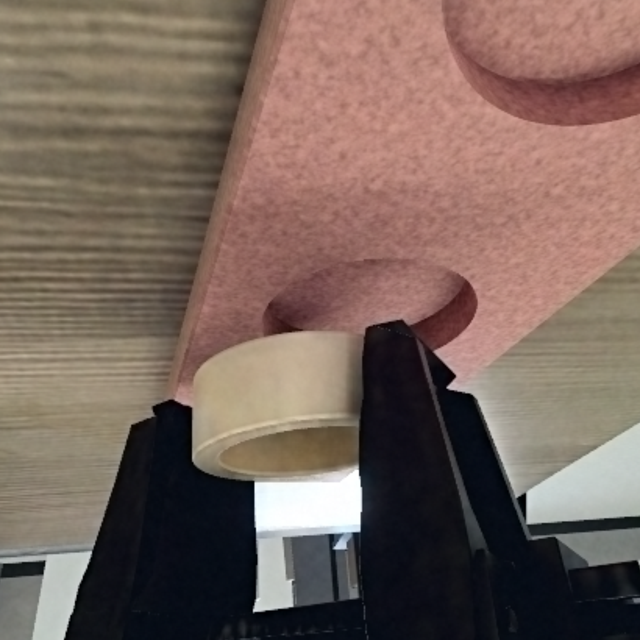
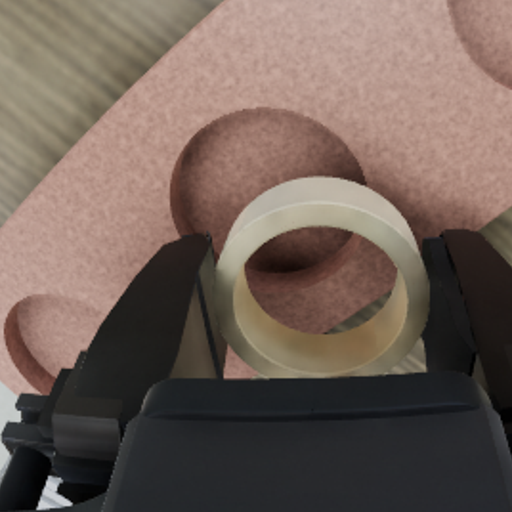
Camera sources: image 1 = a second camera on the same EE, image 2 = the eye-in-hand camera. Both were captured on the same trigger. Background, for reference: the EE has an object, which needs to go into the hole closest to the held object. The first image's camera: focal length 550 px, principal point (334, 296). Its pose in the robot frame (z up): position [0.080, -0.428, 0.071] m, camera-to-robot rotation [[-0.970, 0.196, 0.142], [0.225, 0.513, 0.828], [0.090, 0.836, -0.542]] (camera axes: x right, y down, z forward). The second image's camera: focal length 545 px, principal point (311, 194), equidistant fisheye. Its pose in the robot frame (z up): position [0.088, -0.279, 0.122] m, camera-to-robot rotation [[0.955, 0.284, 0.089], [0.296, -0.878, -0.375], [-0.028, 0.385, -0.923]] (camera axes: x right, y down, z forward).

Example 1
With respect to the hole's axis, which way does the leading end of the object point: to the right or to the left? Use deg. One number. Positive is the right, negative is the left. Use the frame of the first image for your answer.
-1.3
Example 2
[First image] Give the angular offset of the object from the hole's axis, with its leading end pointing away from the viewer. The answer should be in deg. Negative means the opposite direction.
-3.0
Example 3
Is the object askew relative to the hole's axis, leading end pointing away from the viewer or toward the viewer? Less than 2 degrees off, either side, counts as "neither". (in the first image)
toward
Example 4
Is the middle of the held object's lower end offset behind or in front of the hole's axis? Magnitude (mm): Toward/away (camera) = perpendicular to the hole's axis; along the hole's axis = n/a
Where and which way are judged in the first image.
in front, 2.3 mm
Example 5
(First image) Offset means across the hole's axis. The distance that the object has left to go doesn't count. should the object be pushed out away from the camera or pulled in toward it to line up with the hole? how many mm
pushed out away from the camera, 2.3 mm
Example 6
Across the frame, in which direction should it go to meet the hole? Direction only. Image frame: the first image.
right
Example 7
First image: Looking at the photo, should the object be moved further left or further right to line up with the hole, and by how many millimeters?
Further right, 14.7 mm
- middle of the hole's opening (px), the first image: (369, 322)
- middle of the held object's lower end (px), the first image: (301, 376)
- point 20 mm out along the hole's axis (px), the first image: (382, 413)
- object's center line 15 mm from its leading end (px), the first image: (308, 454)
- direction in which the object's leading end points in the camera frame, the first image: [-0.11, -0.86, 0.50]
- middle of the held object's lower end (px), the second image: (321, 269)
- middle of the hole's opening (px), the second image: (267, 206)
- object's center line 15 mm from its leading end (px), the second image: (320, 306)
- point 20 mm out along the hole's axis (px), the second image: (256, 250)
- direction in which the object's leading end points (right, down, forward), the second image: [0.02, -0.33, 0.94]
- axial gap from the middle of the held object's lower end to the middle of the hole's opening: 11.7 mm
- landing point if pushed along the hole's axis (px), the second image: (322, 243)
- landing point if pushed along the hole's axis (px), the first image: (298, 324)
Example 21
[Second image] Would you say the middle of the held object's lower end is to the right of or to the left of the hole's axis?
right
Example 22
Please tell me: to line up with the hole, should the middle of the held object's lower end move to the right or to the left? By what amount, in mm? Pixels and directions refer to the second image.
left, 13.0 mm
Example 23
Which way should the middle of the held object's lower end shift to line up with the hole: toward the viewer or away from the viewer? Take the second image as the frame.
toward
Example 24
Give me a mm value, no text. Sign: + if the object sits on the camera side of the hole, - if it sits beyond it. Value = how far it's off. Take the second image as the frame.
-7.2
